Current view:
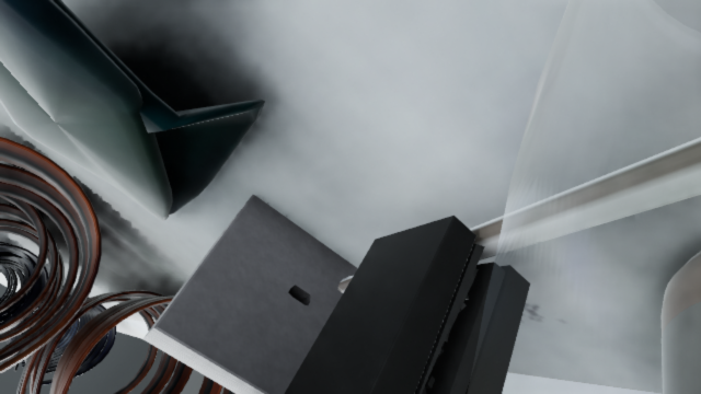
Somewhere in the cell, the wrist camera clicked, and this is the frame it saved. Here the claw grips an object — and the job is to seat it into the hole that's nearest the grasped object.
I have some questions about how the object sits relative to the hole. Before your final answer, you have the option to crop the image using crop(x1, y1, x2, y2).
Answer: crop(270, 250, 390, 370)
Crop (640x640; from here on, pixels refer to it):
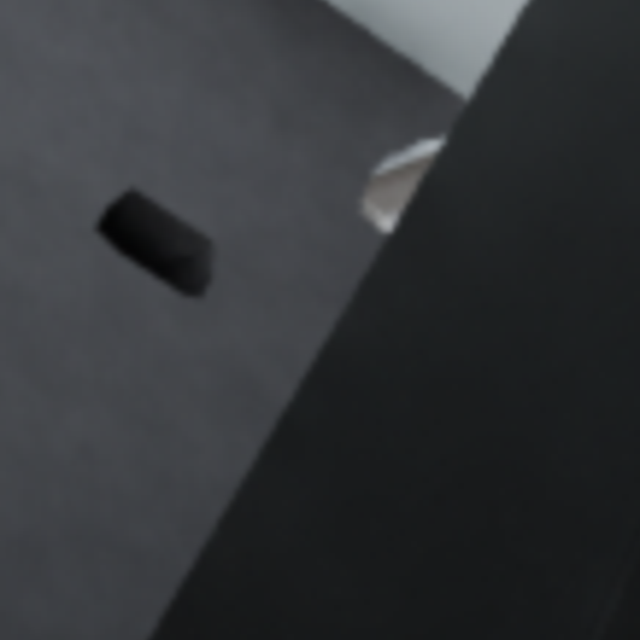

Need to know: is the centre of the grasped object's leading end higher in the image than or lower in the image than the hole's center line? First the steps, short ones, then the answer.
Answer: Leading end at (402, 210), hole at (159, 242)
Gap along the axis ≈ 34.7 mm
Pushed straight in, it lands at (173, 289)
Its miss has a component of 49.4 px down in the image
Scale that way ≈ 14.35 px/mm
Offset = 49.4 / 14.35 = 3.4 mm
=> lower

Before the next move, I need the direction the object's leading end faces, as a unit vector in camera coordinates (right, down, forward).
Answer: [-0.55, 0.36, 0.75]

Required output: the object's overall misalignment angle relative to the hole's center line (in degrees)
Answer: 6
